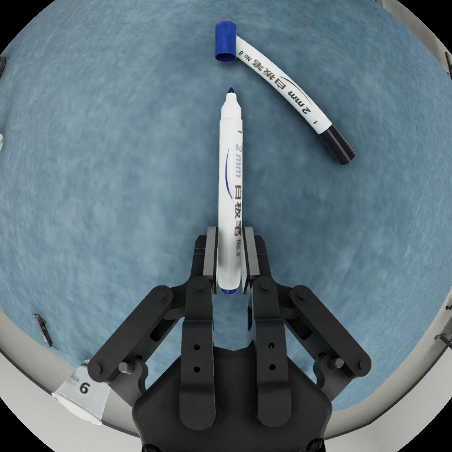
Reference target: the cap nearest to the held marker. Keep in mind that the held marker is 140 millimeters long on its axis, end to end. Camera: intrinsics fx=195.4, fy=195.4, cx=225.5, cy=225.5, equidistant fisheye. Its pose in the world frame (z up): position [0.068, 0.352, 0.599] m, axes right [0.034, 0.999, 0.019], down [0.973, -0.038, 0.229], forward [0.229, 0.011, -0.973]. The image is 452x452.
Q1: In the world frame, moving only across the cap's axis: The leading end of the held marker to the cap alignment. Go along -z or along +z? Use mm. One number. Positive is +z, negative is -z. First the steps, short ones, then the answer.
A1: Move right ≈ -4.0 mm, along [0.04, 1.00, 0.03]
Move to the far side ≈ -1.9 mm, along [-0.11, 0.03, -0.99]
z: -4.0 × 0.03 + -1.9 × -0.99 = 1.8 mm
Answer: 1.8
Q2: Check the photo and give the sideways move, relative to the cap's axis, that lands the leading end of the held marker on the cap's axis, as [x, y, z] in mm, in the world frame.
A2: [0.0, -4.0, 1.8]
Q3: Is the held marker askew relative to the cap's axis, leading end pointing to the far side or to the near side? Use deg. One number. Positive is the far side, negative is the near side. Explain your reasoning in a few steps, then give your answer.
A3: If it were straight, the held marker would be seen about 69° from end-on
It's seen about 59° from end-on
Its tail end leans 69 - 59 = 10° to the near side, so its leading end points to the far side
Answer: 10
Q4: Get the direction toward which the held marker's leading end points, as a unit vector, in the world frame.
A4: [-1.00, 0.05, -0.07]
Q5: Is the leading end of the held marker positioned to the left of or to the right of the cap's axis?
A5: Right
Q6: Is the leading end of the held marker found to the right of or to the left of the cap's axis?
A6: Right
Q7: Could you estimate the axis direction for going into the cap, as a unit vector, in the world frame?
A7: [-0.99, 0.04, 0.11]
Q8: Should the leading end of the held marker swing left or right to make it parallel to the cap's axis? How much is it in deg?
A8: 0 degrees
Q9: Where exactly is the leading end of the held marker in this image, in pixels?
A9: [231, 87]
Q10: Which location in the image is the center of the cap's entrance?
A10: [225, 57]
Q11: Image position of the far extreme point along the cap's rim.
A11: [225, 61]
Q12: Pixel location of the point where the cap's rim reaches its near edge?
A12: [225, 53]
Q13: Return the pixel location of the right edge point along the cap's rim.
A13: [235, 57]
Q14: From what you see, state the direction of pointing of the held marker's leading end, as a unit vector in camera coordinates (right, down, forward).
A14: [0.01, -0.99, -0.16]
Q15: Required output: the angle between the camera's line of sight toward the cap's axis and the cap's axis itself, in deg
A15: 60 degrees
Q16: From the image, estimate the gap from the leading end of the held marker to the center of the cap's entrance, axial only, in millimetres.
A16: 24.4 mm
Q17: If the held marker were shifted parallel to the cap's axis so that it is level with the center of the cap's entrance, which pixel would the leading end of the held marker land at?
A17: [231, 58]
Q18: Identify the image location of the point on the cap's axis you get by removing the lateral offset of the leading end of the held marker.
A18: [225, 86]
